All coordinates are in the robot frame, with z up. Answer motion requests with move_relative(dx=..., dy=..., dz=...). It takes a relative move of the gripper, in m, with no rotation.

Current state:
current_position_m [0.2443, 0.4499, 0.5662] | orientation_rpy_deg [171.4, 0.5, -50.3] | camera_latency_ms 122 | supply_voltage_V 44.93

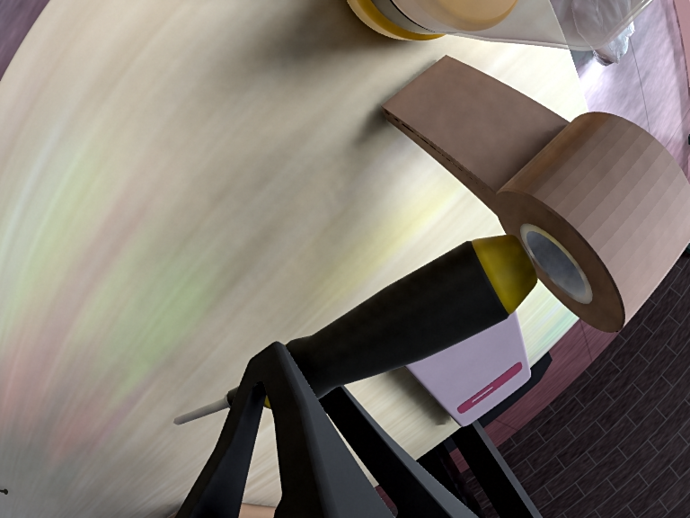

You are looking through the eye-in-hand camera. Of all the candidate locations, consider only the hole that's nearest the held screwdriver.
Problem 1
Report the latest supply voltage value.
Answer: 44.93 V

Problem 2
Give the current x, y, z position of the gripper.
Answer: [0.2443, 0.4499, 0.5662]
